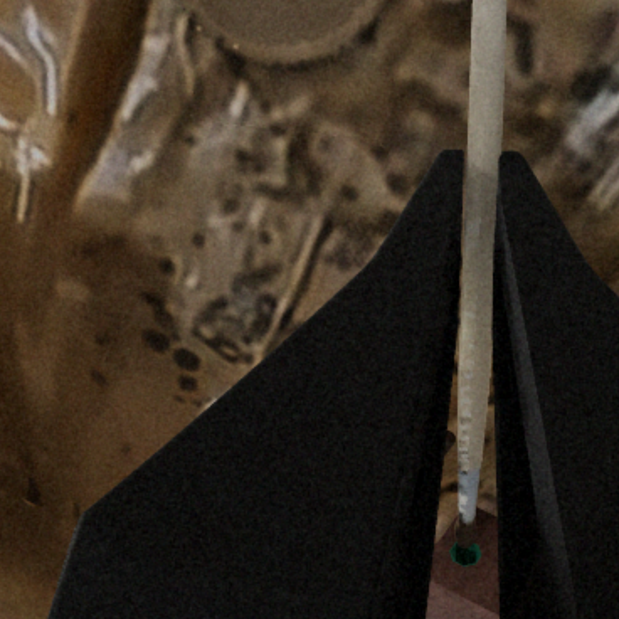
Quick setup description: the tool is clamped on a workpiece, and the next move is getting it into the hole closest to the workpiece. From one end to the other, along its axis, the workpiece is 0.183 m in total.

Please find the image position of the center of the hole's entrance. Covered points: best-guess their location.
x=465, y=553

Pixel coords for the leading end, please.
x=465, y=541

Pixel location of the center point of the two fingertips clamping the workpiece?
x=479, y=182

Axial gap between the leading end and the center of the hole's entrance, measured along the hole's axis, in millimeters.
1 mm

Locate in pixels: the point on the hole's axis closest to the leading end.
x=465, y=551

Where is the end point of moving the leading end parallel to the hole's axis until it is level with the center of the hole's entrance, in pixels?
x=464, y=543

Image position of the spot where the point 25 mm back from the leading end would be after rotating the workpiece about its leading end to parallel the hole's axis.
x=469, y=498

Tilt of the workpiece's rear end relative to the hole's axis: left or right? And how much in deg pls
Left, 1 degree

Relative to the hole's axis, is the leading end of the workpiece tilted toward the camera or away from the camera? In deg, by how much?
Away, 2 degrees

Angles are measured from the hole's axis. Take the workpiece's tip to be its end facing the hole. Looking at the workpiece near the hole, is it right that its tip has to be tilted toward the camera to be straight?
Yes

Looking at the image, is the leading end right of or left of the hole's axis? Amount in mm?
0 mm

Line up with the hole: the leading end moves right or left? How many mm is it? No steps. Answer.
0 mm

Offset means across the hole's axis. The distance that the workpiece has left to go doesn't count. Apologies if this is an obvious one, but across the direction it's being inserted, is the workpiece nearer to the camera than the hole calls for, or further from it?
further

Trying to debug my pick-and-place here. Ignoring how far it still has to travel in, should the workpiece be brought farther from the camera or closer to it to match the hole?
Closer
